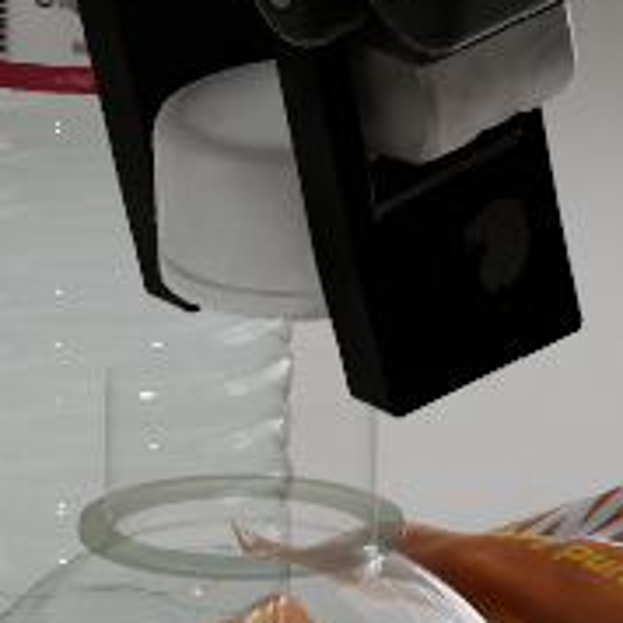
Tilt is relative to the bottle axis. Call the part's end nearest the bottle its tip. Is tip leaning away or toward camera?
away
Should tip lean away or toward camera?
toward
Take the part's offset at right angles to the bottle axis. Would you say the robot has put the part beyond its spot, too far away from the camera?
Yes
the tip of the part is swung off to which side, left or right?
right
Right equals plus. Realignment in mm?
-6.7 mm
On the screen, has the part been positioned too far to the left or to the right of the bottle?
It has been positioned too far to the right.
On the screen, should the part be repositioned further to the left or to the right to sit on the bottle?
It should be repositioned further to the left.
